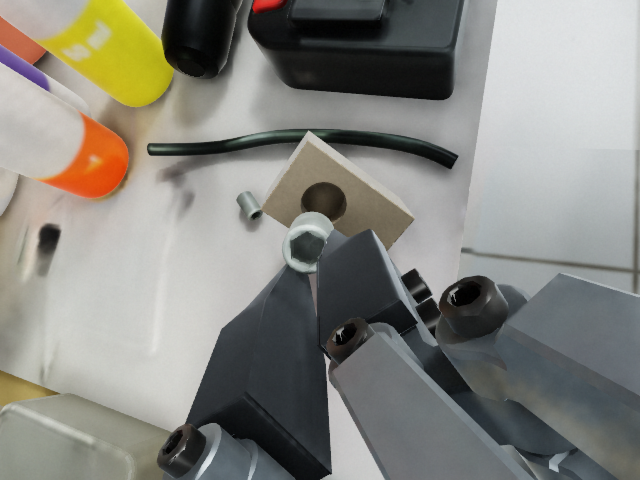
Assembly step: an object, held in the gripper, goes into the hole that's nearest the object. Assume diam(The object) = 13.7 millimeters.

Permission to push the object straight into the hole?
No. Tilt the object's back end 4° right and 6° to the far side, pivoting on its leading end. Move the object 4.3 mm right and 1.7 mm to the near side. Then guide it straight in.
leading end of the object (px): [312, 233]
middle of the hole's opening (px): [323, 204]
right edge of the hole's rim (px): [346, 203]
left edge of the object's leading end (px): [290, 233]
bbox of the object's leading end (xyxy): [290, 211, 334, 254]
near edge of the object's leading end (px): [311, 211]
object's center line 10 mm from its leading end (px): [309, 242]
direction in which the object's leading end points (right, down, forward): [0.05, -0.29, 0.96]
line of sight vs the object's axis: 16°
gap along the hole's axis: 22.9 mm
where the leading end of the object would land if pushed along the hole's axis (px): [312, 209]
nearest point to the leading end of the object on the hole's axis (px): [326, 227]
